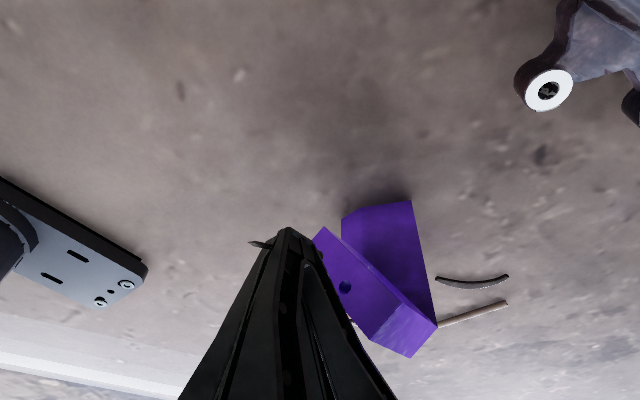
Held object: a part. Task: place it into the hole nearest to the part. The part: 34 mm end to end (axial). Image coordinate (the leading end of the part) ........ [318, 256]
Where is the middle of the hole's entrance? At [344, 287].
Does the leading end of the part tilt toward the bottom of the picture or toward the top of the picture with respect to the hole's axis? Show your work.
Leading end at [318, 256]
30 mm back along its center line: [257, 244]
If it were straight, that would be at [258, 217]
The difference has a component of 23.4 px toward the bottom of the picture
At about 3.68 px/mm, that's 23.4 / 3.68 = 6.4 mm
Its back end leans asin(6.4 / 30) = 12° that way, so its leading end points toward the top of the picture
So: Up
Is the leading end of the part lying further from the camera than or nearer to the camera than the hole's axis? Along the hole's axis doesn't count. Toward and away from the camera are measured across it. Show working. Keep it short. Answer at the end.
Leading end at [318, 256], hole at [344, 287]
Gap along the axis ≈ 30.4 mm
Pushed straight in, it lands at [361, 284]
Its miss has a component of 12.6 px nearer to the camera
Scale that way ≈ 2.11 px/mm
Offset = 12.6 / 2.11 = 6.0 mm
So: Nearer
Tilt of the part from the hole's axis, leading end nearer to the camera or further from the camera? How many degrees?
9 deg further
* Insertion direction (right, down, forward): [0.55, 0.47, 0.69]
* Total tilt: 15 deg
